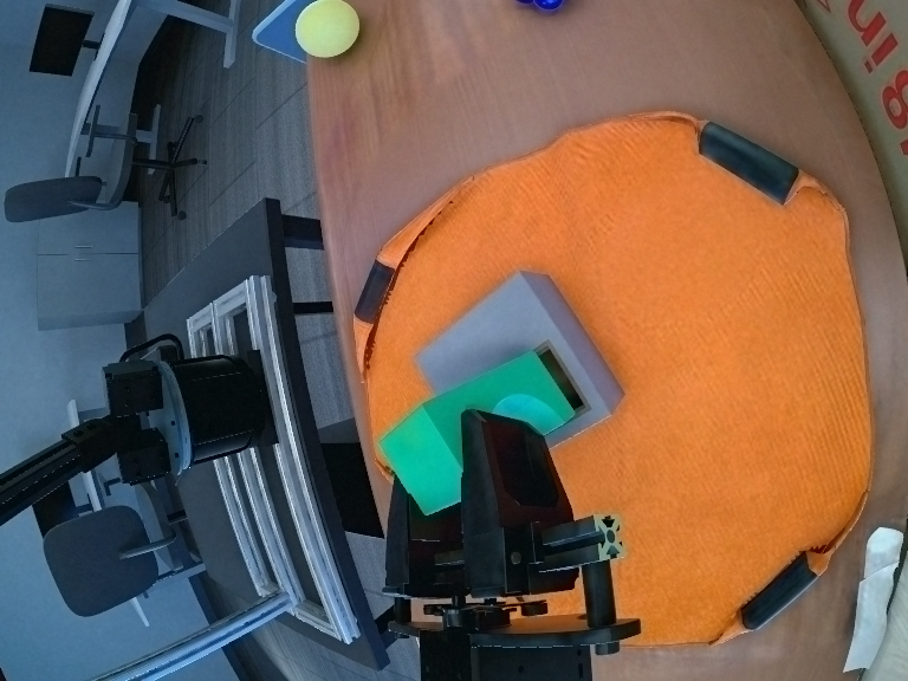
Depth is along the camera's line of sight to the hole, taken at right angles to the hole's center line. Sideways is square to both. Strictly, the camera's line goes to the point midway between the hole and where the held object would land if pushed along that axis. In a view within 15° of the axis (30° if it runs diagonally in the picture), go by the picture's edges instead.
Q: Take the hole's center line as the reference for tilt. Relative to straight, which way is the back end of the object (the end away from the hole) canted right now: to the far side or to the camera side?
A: Far side
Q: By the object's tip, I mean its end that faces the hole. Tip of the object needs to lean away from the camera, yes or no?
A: Yes
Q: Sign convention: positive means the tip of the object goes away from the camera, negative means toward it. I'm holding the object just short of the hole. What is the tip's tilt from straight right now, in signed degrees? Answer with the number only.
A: -13
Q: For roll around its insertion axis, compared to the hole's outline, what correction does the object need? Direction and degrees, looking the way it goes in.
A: Clockwise 2°
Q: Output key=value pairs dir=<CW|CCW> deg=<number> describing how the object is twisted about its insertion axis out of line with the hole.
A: dir=CCW deg=2
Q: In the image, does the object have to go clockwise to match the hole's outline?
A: Yes.
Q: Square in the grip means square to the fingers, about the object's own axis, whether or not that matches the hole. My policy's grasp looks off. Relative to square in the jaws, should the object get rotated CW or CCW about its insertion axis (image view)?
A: CW
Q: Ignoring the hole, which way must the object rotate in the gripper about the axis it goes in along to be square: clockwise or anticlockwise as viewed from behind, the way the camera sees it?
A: clockwise
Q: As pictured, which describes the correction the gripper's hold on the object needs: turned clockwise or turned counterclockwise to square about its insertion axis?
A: It needs to be turned clockwise.
